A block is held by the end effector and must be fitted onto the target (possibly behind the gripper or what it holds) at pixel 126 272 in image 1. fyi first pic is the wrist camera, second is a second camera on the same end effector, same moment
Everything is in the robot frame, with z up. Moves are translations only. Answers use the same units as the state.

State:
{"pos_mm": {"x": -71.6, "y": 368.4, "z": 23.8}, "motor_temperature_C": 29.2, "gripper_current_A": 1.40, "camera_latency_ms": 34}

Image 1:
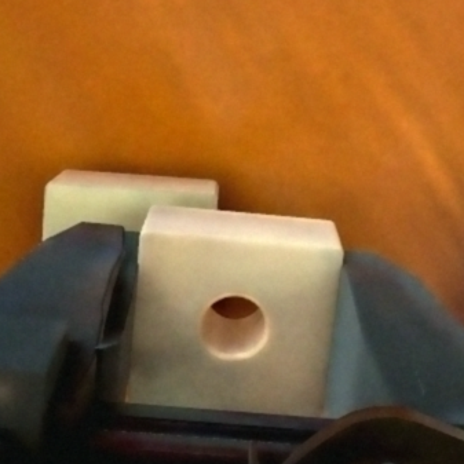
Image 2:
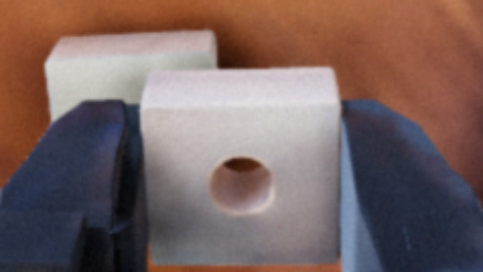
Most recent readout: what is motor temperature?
29.2 C
